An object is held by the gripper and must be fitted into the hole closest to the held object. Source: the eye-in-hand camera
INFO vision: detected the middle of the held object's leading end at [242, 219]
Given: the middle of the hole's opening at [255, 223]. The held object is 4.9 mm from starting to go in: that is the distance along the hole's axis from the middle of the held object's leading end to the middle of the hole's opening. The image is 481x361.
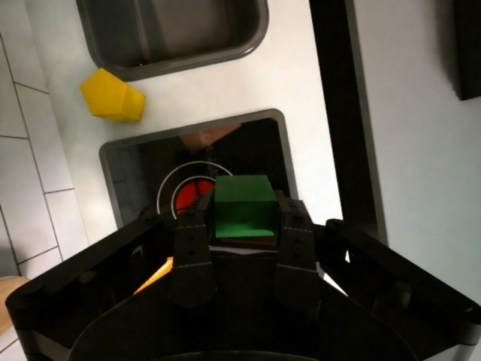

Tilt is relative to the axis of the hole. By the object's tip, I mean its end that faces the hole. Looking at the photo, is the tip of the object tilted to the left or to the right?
To the right.
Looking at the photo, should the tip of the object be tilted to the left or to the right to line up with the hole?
To the left.
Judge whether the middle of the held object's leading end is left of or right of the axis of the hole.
left
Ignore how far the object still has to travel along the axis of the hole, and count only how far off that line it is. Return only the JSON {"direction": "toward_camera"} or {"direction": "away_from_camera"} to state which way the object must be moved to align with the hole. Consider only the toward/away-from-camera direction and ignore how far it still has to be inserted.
{"direction": "away_from_camera"}
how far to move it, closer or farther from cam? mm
farther, 4.1 mm
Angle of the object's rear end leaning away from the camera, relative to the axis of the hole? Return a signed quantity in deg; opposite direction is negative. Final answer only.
-2
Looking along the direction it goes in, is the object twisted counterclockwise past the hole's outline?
Yes.
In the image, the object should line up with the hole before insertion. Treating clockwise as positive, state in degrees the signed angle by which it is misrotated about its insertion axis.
-6°
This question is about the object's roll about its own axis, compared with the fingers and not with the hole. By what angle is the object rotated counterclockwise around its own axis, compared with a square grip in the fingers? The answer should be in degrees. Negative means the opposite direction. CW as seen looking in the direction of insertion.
6
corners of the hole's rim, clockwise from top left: [229, 207], [278, 211], [286, 243], [225, 238]
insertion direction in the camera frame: [-0.07, 0.92, 0.39]
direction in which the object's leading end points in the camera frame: [-0.02, 0.91, 0.42]
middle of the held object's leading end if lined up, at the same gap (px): [255, 217]
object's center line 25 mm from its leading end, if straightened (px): [245, 187]
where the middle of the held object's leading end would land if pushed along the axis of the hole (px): [242, 225]
